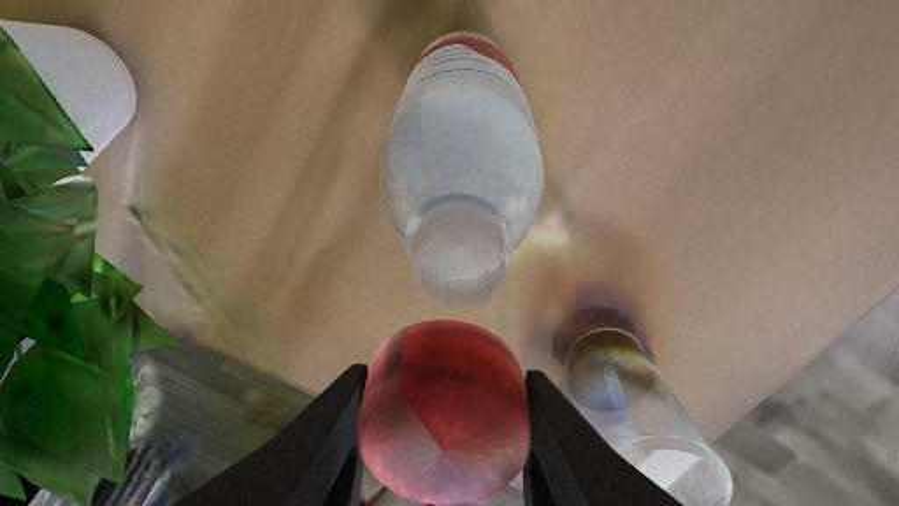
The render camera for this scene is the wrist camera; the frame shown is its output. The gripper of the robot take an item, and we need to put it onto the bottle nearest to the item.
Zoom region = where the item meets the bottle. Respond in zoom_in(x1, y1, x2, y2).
zoom_in(220, 96, 630, 506)
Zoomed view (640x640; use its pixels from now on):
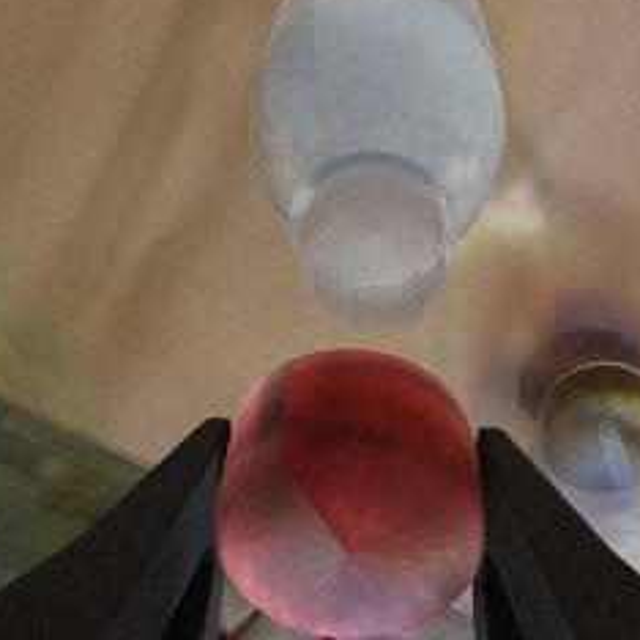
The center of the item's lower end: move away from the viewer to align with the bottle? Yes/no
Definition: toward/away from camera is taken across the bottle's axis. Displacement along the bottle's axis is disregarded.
no
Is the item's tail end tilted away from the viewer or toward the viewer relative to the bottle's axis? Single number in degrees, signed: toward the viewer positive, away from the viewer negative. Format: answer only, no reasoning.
1
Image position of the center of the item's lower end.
[353, 450]
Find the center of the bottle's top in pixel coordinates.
[372, 270]
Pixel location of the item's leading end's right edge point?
[477, 454]
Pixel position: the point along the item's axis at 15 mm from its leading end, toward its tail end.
[350, 539]
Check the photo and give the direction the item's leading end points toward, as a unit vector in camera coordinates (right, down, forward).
[0.02, -0.48, 0.88]
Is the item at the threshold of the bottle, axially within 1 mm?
no
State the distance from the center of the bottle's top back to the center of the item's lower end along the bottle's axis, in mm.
44 mm
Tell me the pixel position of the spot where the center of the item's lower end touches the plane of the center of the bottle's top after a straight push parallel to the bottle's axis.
[361, 275]
